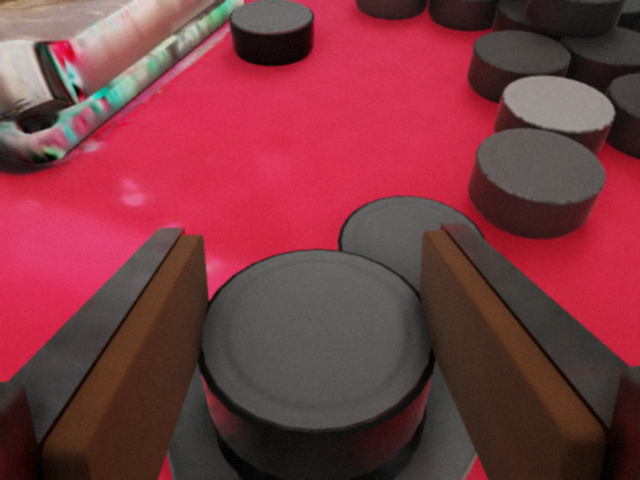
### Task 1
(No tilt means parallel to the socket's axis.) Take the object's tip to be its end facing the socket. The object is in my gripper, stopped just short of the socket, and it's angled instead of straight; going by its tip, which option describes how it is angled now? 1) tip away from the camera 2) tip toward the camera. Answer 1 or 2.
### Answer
2

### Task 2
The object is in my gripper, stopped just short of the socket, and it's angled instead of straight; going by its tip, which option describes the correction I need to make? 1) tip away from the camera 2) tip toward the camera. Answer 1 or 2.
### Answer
1
